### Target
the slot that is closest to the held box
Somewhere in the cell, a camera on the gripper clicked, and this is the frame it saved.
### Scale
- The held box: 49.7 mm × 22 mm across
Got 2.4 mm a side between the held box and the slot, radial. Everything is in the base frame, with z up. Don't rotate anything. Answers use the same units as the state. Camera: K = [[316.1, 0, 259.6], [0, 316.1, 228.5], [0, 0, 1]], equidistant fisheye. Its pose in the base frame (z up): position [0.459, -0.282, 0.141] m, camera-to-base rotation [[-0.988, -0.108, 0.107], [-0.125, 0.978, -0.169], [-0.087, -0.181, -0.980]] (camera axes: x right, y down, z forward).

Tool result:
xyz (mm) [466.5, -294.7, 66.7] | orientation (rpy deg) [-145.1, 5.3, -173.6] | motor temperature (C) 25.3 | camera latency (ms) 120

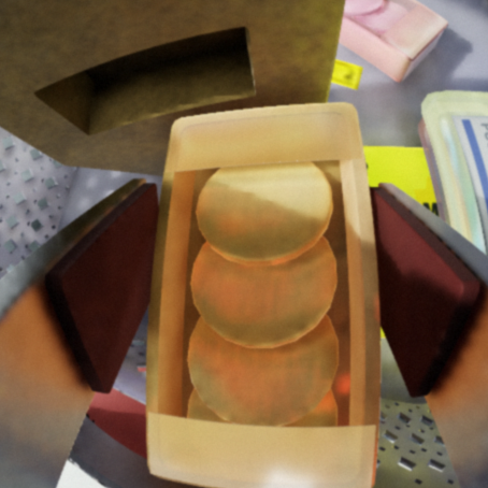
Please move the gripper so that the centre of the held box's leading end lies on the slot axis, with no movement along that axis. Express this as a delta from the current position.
[26.6, 7.2, 21.3]
